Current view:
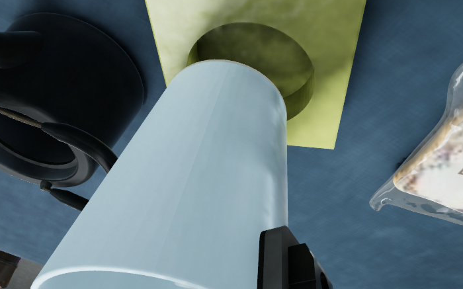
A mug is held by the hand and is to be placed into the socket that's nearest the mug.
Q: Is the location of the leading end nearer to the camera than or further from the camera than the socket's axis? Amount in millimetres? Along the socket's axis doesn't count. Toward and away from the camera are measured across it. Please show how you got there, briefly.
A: Leading end at [225, 112], socket at [249, 81]
Gap along the axis ≈ 14.5 mm
Pushed straight in, it lands at [230, 94]
Its miss has a component of 17.5 px further from the camera
Scale that way ≈ 1.44 px/mm
Offset = 17.5 / 1.44 = 12.2 mm
Answer: Further, 12.2 mm
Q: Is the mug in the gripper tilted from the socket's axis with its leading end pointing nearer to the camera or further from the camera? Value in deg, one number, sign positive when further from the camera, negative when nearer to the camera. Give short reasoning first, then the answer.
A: Leading end at [225, 112]
50 mm back along its center line: [202, 188]
If it were straight, that would be at [202, 194]
The difference has a component of 5.6 px nearer to the camera
At about 1.31 px/mm, that's 5.6 / 1.31 = 4.3 mm
Its tail end leans asin(4.3 / 50) = 5° that way, so its leading end points further from the camera
Answer: 5
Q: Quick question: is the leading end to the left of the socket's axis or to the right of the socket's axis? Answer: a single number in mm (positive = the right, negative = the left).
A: -7.9
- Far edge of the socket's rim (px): [237, 124]
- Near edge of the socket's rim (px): [265, 25]
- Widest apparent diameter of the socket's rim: 131 px
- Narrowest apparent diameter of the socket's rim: 102 px
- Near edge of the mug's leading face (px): [237, 61]
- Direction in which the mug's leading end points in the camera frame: [0.14, -0.66, 0.74]
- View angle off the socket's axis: 39°
